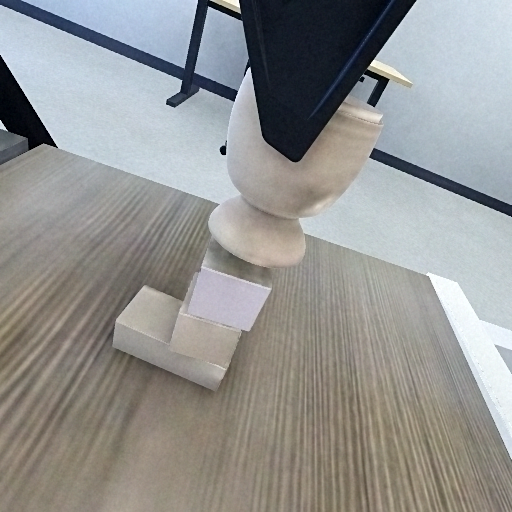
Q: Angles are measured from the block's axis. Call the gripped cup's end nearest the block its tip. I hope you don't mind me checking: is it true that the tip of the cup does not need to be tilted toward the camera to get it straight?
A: Yes
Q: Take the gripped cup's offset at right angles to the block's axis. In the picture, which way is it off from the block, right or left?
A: right
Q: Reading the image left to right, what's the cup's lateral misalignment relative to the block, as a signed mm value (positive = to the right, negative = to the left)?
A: +2.6 mm
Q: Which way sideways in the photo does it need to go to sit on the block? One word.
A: left
